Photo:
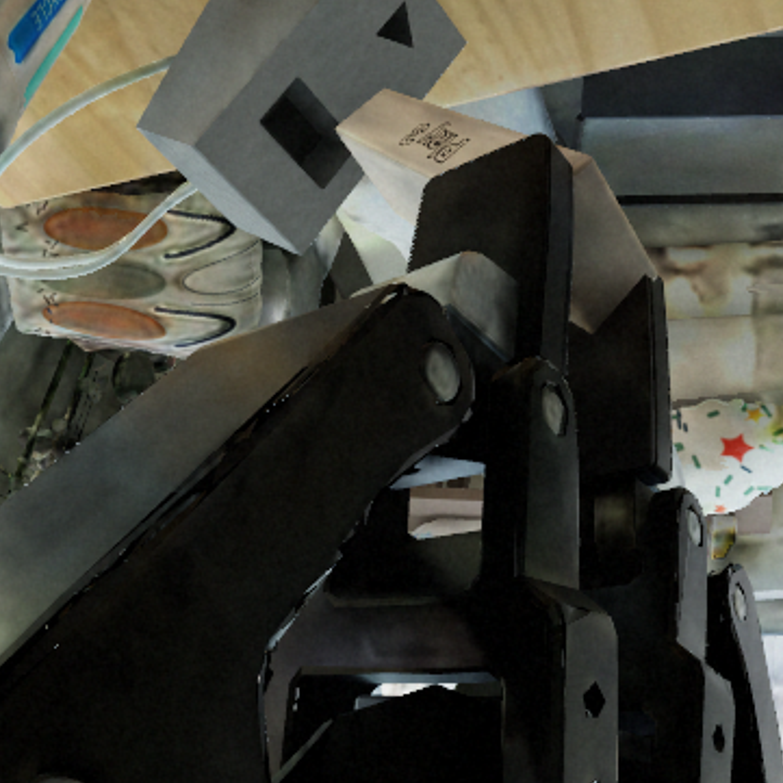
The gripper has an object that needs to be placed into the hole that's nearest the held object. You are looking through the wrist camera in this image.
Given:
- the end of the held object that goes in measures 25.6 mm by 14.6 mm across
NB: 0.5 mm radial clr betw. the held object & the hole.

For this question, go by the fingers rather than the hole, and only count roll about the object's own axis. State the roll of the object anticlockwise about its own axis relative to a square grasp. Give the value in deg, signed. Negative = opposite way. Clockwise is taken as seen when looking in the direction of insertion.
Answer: -8.4
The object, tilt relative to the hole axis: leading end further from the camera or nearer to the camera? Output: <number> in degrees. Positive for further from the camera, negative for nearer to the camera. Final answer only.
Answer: 12.7
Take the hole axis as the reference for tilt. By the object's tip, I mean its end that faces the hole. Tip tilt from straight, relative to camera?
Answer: 12.7° away from the camera.
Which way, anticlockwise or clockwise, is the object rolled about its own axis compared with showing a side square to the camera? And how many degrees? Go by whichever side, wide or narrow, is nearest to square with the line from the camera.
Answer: 26.4 degrees clockwise
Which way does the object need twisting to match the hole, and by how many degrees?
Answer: Counterclockwise, 7.3°
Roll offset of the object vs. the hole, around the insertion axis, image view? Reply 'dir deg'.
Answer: cw 7.3
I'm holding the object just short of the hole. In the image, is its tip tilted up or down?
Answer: Up
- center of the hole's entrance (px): (310, 134)
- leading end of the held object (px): (390, 152)
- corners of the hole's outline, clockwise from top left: (297, 75), (358, 145), (322, 190), (258, 121)
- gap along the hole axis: 3.38 cm
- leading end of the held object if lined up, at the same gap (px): (390, 152)
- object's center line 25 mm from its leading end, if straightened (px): (465, 168)
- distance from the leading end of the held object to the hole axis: 0.02 cm
